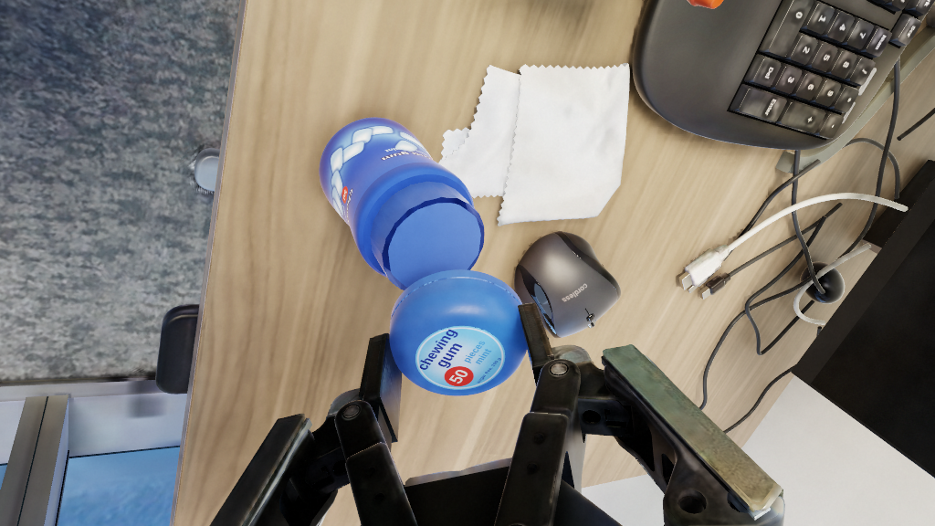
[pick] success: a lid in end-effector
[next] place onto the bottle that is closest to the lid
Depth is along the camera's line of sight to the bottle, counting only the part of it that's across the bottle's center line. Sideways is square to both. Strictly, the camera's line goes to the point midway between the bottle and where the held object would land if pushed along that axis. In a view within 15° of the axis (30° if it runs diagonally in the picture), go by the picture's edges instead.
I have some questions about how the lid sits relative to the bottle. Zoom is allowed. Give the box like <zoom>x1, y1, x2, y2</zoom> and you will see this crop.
<zoom>350, 120, 640, 410</zoom>
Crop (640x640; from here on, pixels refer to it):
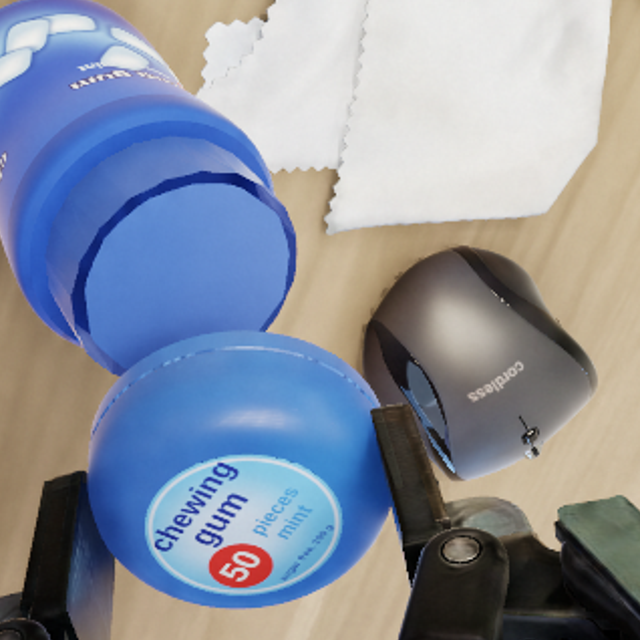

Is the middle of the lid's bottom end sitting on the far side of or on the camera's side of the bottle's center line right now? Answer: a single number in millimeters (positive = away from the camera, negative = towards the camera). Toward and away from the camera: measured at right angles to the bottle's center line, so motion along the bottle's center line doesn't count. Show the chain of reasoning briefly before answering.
Leading end at (239, 446), bottle at (190, 284)
Gap along the axis ≈ 26.8 mm
Pushed straight on, it lands at (183, 368)
Its miss has a component of 62.7 px away from the camera
Scale that way ≈ 3.92 px/mm
Offset = 62.7 / 3.92 = 16.0 mm
=> 16.0

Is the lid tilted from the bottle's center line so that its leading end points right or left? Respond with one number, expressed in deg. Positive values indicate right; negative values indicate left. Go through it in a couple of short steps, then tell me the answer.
Leading end at (239, 446)
20 mm back along its center line: (243, 525)
If it were straight, that would be at (287, 515)
The difference has a component of 41.0 px left
At about 5.91 px/mm, that's 41.0 / 5.91 = 6.9 mm
Its rear end leans asin(6.9 / 20) = 20° that way, so its leading end points right
=> 20
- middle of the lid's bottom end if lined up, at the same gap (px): (249, 358)
